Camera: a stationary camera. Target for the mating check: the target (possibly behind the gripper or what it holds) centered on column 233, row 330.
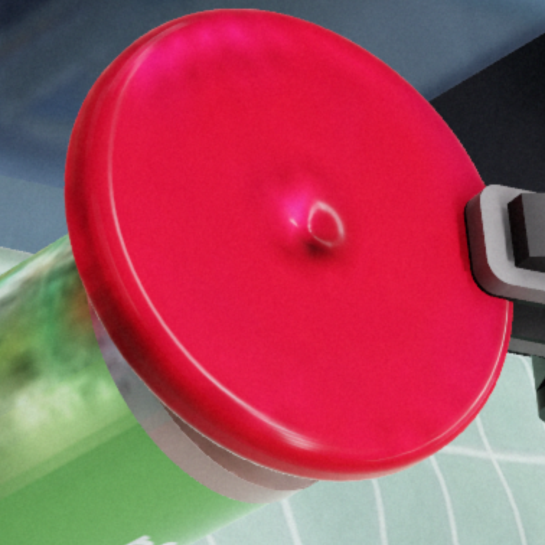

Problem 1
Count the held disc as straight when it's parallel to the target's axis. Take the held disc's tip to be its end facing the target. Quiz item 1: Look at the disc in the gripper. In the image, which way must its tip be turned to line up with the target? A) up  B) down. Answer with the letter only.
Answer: A

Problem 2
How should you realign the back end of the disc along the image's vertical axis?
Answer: Tilt it down

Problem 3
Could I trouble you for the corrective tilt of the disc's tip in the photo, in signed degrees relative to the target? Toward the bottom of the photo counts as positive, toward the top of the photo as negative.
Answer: -5.7°

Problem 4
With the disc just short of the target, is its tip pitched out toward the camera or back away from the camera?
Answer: Back away from the camera

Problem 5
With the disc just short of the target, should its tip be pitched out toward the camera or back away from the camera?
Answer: Out toward the camera

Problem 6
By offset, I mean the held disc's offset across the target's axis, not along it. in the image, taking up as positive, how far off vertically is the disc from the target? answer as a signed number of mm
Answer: +8.8 mm

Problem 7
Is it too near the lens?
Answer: No

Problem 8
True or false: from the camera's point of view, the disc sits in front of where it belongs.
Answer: False

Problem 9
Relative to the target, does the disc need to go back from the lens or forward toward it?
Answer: Forward toward the lens, 5.5 mm.
